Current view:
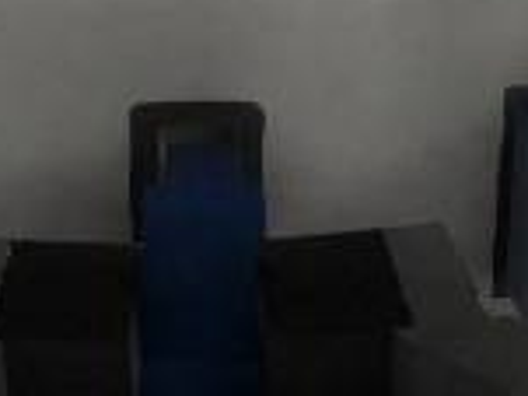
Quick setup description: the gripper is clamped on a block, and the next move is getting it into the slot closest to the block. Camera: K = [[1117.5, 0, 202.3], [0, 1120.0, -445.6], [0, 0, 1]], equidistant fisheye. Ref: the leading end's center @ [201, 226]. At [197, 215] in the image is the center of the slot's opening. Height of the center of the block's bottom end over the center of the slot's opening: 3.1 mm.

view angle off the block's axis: 33 deg

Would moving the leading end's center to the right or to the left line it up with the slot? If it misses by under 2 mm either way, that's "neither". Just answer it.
neither
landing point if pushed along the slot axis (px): [201, 212]
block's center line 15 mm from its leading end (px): [201, 322]
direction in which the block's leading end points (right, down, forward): [0.00, 0.02, 1.00]

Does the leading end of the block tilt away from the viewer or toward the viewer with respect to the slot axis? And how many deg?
5 deg toward
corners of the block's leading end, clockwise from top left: [165, 143], [240, 144], [235, 303], [164, 302]
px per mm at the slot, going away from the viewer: 8.8
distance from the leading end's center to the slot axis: 0.5 mm
